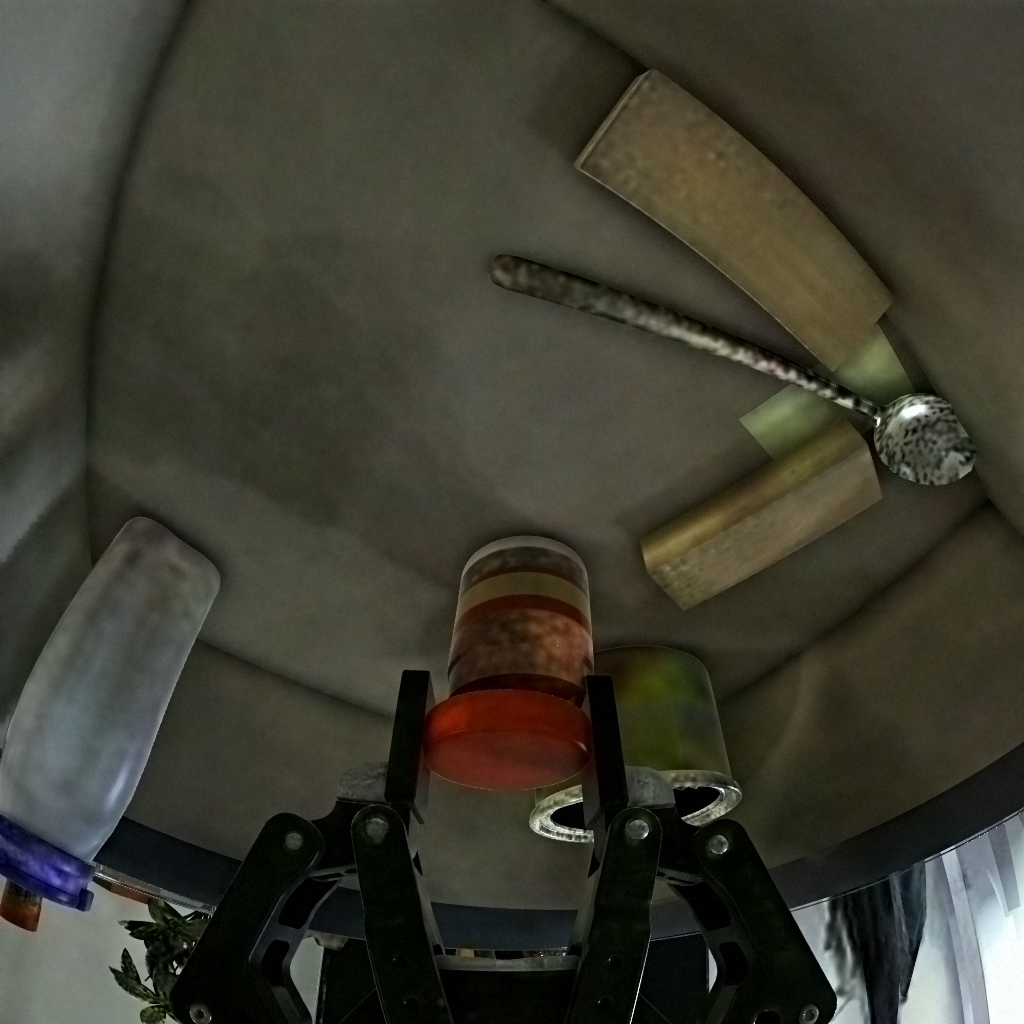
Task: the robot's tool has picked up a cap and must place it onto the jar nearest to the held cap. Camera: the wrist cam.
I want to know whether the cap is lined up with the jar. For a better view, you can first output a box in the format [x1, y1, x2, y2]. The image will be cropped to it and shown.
[330, 530, 610, 810]
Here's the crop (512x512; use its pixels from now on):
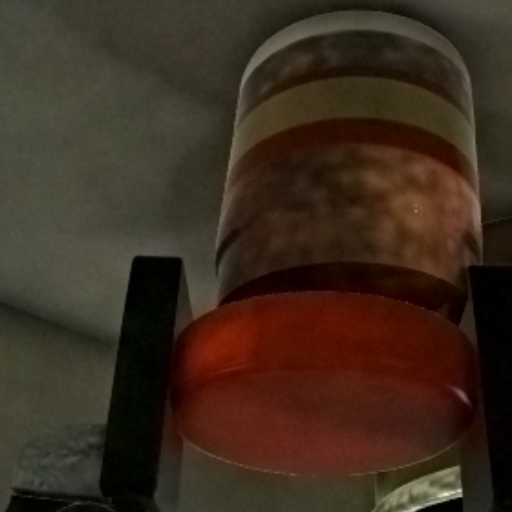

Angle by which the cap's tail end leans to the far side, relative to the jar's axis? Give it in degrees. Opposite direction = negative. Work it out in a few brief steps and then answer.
If it were straight, the cap would be seen about 65° from end-on
It's seen about 64° from end-on
Its tail end leans 65 - 64 = 1° to the near side, so its leading end points to the far side
Final answer: -1

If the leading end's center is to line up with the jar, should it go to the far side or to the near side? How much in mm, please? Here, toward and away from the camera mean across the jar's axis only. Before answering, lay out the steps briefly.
Leading end at (323, 364), jar at (345, 329)
Gap along the axis ≈ 7.2 mm
Pushed straight on, it lands at (324, 321)
Its miss has a component of 8.2 px to the near side
Scale that way ≈ 3.05 px/mm
Offset = 8.2 / 3.05 = 2.7 mm
Final answer: 2.7 mm to the far side

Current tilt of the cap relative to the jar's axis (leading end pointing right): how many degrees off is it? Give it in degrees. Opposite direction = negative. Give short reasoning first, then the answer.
Leading end at (323, 364)
10 mm back along its center line: (322, 427)
If it were straight, that would be at (322, 428)
The difference has a component of 0.1 px left
At about 7.31 px/mm, that's 0.1 / 7.31 = 0.0 mm
Its tail end leans asin(0.0 / 10) = 0° that way
Final answer: 0

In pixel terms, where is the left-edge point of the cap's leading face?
(172, 359)

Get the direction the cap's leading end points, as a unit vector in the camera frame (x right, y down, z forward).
[0.01, -0.63, 0.77]
